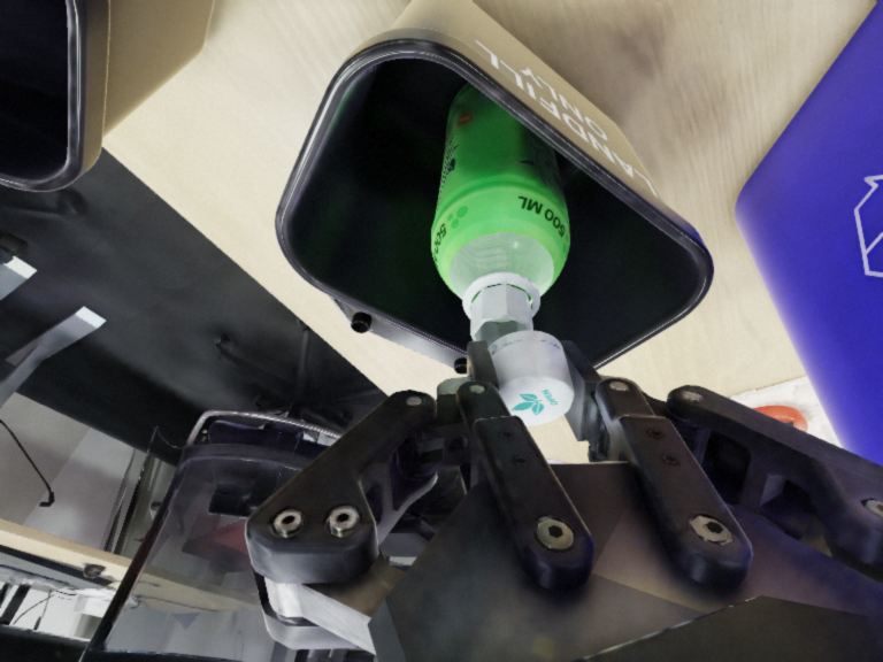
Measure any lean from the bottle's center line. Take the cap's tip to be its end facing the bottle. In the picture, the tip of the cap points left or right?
left
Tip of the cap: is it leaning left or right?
Left.
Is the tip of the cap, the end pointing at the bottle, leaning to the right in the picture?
No
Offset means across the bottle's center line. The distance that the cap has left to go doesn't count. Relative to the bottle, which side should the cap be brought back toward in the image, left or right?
Left
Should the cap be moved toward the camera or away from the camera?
toward the camera
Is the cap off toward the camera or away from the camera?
away from the camera
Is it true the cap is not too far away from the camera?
No
